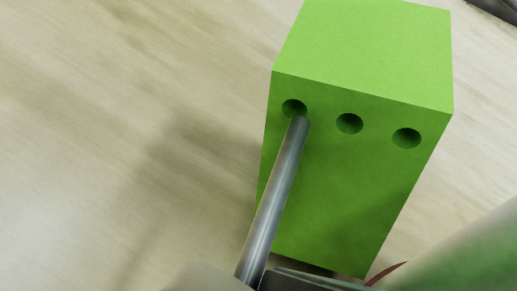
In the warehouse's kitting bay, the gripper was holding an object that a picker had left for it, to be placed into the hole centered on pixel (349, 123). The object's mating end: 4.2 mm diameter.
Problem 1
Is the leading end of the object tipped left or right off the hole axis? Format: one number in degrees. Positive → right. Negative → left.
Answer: 0.3

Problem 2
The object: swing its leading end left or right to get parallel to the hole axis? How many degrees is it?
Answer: 0.3° left

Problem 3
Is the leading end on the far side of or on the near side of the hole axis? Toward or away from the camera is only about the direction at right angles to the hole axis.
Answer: far side

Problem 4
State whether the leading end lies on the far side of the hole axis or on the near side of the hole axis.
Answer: far side

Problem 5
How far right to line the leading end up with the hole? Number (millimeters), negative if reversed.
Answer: 10

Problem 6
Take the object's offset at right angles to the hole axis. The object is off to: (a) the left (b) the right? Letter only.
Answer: a

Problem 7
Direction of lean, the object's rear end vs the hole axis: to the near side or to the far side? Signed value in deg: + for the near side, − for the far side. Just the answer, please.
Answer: -3.5

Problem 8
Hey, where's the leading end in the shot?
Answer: (301, 120)

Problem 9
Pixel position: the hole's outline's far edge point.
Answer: (346, 133)

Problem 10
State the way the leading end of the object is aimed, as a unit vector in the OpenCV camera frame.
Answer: [0.30, -0.71, 0.64]

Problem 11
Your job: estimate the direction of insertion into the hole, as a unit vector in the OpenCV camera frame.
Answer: [0.29, -0.67, 0.68]

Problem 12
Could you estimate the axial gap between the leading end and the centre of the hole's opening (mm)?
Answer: 1

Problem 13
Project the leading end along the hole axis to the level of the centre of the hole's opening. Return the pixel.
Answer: (302, 116)

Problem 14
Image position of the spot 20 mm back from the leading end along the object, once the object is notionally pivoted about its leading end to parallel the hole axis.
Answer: (276, 192)

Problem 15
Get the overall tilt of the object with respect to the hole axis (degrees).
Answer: 3.5
